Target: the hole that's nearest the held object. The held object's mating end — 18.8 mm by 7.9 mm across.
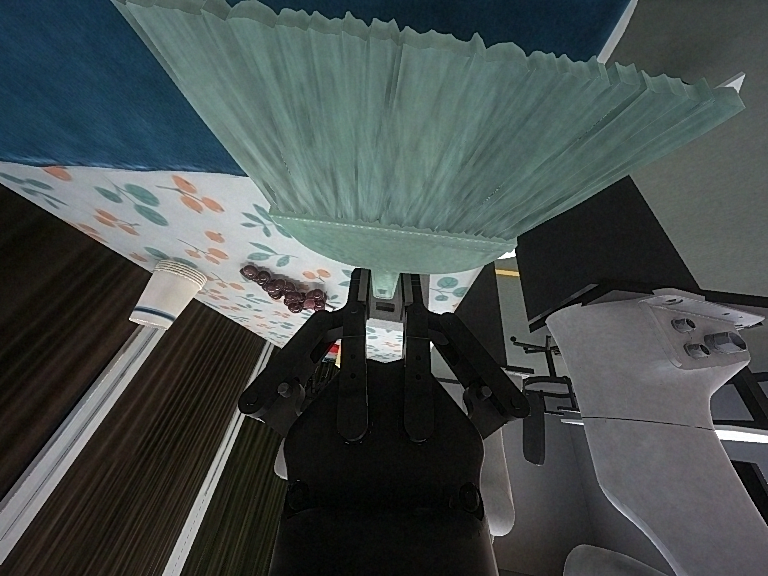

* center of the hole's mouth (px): (385, 306)
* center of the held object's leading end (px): (383, 295)
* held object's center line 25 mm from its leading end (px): (384, 287)
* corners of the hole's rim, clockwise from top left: (376, 301), (395, 304), (394, 312), (375, 309)
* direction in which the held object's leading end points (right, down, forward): [-0.05, 0.29, 0.95]

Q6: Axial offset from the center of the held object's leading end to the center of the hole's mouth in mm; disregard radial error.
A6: Hard to tell from this far: about 8 to 34 mm. A closer look would settle it.
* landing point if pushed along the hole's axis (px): (381, 306)

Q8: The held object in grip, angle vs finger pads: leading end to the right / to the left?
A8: left

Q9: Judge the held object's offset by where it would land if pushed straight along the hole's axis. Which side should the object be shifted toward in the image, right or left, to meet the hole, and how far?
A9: Right, 4.1 mm

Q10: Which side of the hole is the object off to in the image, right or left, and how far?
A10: Left, 4.1 mm

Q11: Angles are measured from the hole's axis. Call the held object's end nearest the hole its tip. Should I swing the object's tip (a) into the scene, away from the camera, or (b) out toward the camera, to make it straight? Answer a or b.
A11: b

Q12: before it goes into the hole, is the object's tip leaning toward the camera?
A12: no

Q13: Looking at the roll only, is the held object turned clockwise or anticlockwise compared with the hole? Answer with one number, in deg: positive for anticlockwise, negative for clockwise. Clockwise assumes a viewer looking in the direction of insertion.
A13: 2.3
